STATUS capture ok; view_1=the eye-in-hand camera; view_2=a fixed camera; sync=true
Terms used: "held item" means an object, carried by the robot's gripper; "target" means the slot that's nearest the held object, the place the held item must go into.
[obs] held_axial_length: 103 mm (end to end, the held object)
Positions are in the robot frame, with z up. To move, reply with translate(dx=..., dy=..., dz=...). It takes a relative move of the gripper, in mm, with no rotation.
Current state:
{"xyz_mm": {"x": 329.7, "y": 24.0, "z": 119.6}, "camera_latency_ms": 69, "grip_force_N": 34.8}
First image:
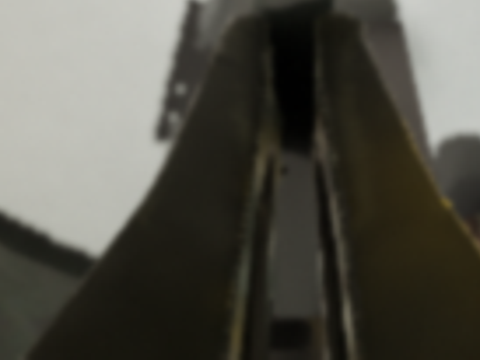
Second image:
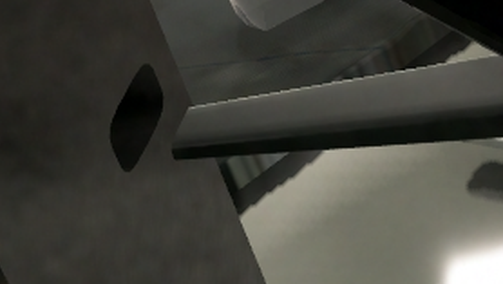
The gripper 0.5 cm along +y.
translate(dx=0.0, dy=5.0, dz=0.0)
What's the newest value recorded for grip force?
34.8 N
